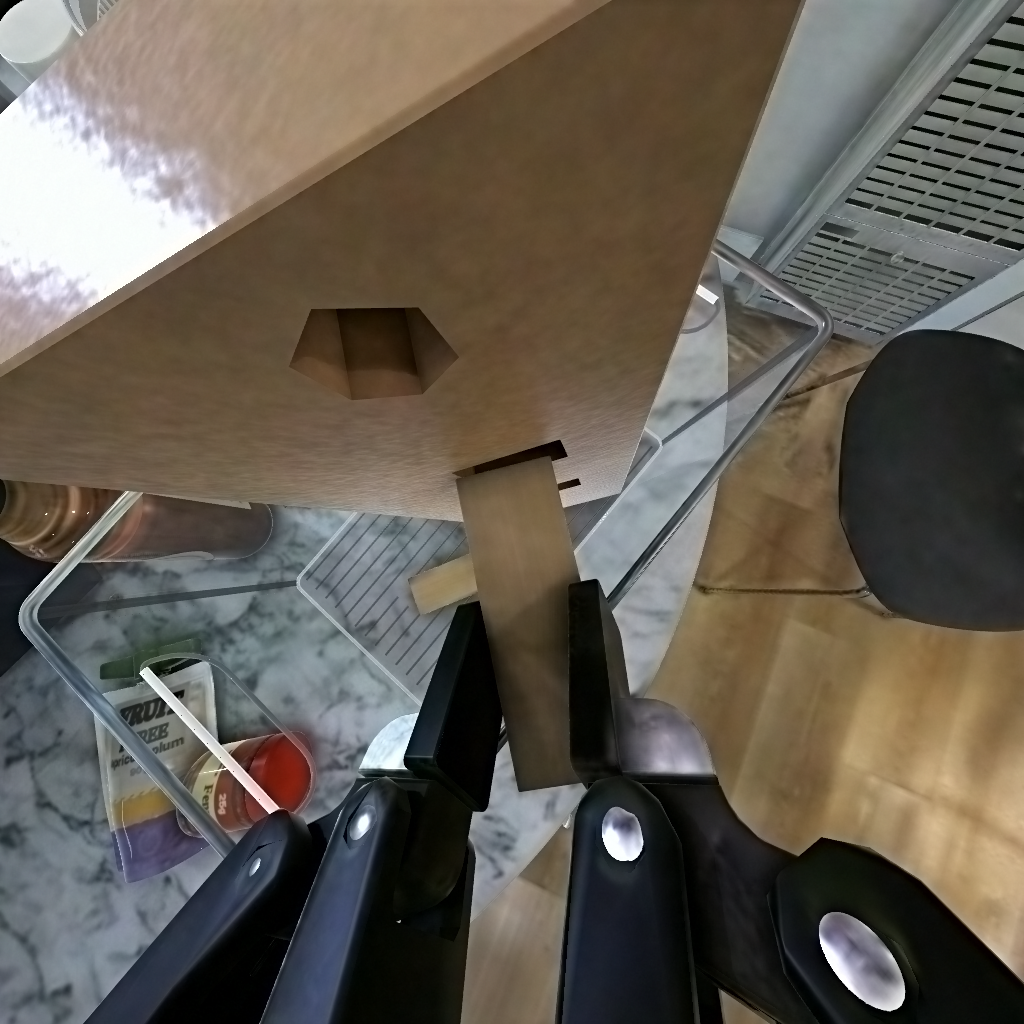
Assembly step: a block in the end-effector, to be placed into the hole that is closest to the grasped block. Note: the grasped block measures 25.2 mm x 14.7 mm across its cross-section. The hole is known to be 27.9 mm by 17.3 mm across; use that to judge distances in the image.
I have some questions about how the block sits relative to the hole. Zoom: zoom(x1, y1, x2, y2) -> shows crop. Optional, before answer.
zoom(250, 410, 670, 830)
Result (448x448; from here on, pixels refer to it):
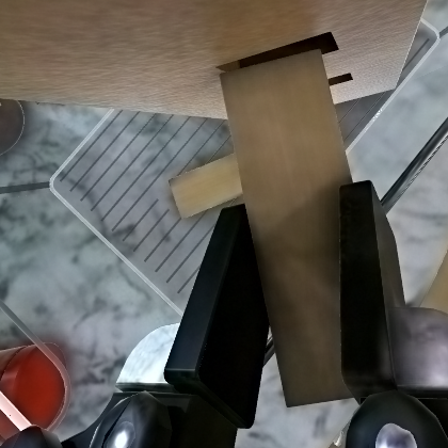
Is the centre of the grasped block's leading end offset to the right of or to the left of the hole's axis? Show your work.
Leading end at (272, 67), hole at (280, 57)
Gap along the axis ≈ 0.9 mm
Pushed straight in, it lands at (272, 64)
Its miss has a component of 9.6 px left
Scale that way ≈ 3.94 px/mm
Offset = 9.6 / 3.94 = 2.4 mm
Answer: left
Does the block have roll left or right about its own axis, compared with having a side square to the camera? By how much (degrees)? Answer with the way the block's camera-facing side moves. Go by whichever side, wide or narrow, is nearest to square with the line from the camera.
5° left
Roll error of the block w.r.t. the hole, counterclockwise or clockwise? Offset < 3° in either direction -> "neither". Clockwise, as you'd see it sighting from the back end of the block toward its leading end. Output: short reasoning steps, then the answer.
Across its leading end, its midline runs from (226, 79) to (320, 55)
Matched to the hole, that would run from (228, 80) to (319, 53)
So it's rolled about 8° clockwise
Answer: clockwise
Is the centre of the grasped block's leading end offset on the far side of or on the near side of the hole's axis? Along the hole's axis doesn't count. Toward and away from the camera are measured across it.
far side
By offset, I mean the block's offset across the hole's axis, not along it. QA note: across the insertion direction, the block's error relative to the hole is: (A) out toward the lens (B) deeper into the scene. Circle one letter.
B
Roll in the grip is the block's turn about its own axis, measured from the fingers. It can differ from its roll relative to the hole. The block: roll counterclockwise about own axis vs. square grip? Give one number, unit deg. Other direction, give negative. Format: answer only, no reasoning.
-14
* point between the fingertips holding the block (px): (306, 220)
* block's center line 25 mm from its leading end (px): (294, 162)
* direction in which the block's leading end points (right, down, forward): [-0.22, -0.97, 0.13]
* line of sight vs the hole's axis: 75°
